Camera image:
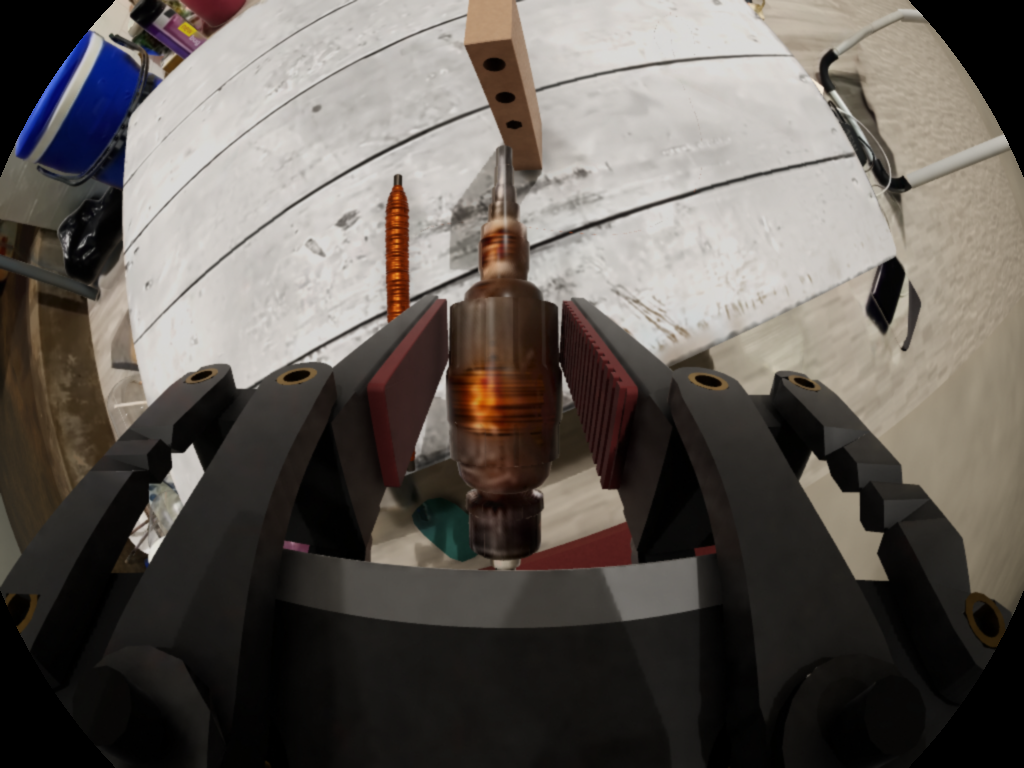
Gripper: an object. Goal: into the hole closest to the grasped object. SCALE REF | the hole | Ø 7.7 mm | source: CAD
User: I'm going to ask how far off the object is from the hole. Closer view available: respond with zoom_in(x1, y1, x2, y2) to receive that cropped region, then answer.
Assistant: zoom_in(430, 60, 610, 240)
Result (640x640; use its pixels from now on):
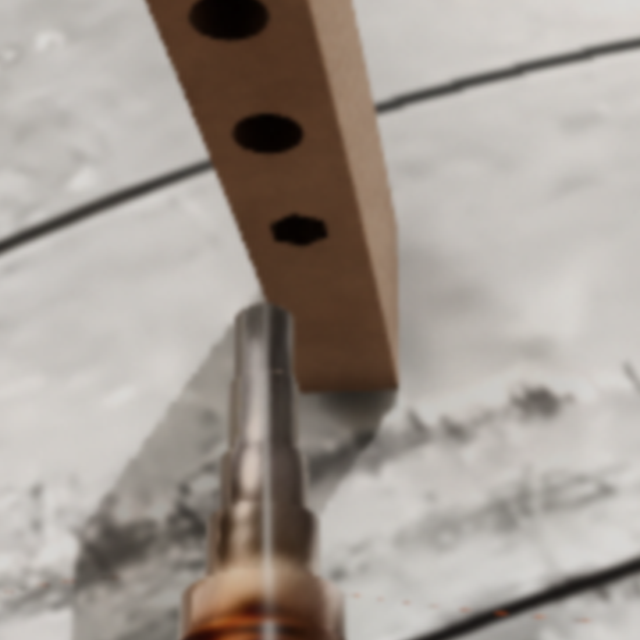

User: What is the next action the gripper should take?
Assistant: Tilt the object's tail end 5° to the far side, pivoting on its leading end. Shift the object 2.6 mm to the far side. Then slide it straight in.
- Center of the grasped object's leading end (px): (264, 314)
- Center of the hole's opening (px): (267, 134)
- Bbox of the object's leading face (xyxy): [234, 298, 293, 330]
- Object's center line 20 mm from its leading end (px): (263, 482)
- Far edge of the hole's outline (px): (267, 153)
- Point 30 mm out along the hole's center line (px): (262, 358)
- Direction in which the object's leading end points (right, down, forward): [0.00, -1.00, -0.01]
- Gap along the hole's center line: 26.1 mm
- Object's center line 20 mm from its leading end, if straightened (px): (260, 489)
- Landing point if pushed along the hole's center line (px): (268, 120)
